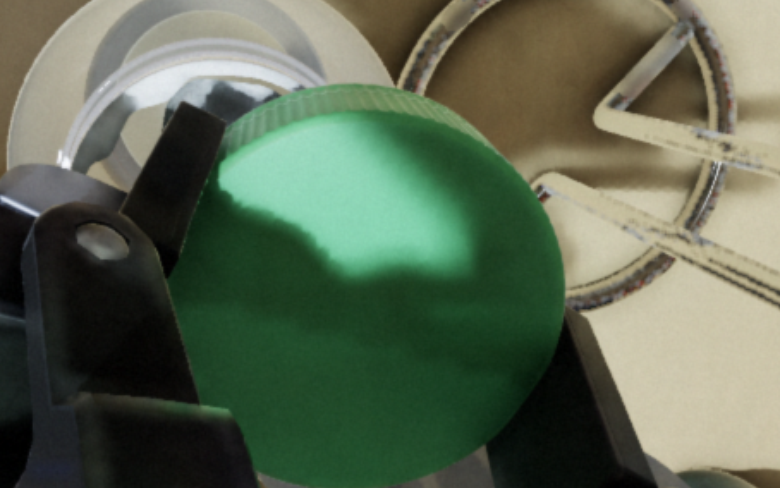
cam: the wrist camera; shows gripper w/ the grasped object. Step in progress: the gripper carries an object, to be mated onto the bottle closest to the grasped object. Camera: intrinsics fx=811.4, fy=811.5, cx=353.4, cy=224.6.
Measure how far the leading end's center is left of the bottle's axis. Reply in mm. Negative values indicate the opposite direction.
-15.9
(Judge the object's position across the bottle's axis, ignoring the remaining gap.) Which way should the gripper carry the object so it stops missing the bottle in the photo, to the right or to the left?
It should carry it to the left.
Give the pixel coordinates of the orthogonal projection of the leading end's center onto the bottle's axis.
(223,223)
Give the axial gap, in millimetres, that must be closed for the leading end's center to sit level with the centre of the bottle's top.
Hard to tell when looking along the axis: roughly 0 to 10 mm. A side view would settle it.
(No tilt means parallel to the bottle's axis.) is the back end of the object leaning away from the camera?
yes
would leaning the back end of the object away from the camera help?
no
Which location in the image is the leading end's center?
(349,266)
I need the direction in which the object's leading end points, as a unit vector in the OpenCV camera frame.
[-0.10, -0.35, 0.93]
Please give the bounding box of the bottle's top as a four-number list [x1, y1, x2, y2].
[64, 58, 371, 353]
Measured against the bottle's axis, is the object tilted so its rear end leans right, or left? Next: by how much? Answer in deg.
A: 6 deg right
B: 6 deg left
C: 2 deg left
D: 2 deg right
B
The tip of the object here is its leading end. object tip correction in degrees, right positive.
-6
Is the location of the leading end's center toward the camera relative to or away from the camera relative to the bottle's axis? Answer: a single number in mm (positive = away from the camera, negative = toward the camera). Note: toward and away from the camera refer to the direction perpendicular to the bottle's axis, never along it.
13.8
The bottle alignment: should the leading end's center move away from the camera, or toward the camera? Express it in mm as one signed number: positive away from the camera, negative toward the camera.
-13.8
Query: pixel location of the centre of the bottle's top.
(222,213)
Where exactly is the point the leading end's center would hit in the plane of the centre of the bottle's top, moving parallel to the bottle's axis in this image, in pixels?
(342,254)
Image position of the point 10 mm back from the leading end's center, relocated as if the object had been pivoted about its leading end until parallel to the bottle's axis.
(361,286)
